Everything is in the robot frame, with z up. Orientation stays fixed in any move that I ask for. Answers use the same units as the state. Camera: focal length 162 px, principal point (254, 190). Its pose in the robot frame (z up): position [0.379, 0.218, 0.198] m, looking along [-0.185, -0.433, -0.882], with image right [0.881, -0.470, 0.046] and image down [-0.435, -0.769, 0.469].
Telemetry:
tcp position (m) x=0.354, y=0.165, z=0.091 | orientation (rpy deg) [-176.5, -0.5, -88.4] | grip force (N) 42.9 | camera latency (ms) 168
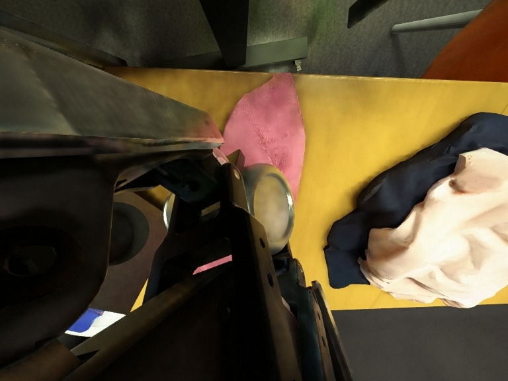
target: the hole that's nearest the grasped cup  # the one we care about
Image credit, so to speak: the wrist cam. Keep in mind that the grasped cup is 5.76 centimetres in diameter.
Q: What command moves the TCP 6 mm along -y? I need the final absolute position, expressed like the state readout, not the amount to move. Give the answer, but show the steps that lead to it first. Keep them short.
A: Now at x=0.354, y=0.165, z=0.091
Move by x=0.000, y=-0.006, z=0.000
x: 0.354 + 0.000 = 0.354
y: 0.165 - 0.006 = 0.159
z: 0.091 + 0.000 = 0.091
Answer: x=0.354, y=0.159, z=0.091

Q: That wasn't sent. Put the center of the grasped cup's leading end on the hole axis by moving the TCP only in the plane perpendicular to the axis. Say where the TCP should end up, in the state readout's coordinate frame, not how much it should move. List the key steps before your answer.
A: Now at x=0.354, y=0.165, z=0.091
Move by x=-0.008, y=0.016, z=0.021
x: 0.354 - 0.008 = 0.346
y: 0.165 + 0.016 = 0.181
z: 0.091 + 0.021 = 0.112
Answer: x=0.346, y=0.181, z=0.112
